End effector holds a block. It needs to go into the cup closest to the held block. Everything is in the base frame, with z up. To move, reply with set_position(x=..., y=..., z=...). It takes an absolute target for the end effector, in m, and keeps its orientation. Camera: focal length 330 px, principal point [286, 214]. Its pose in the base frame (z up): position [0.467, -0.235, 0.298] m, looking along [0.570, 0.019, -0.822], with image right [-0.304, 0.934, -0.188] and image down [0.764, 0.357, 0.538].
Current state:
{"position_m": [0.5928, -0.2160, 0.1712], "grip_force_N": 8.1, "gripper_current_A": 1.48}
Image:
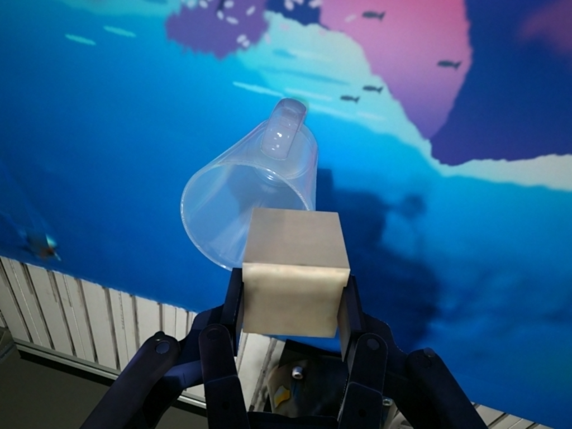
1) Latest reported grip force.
8.1 N
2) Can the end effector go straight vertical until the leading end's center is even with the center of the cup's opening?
set_position(x=0.5928, y=-0.2160, z=0.1653)
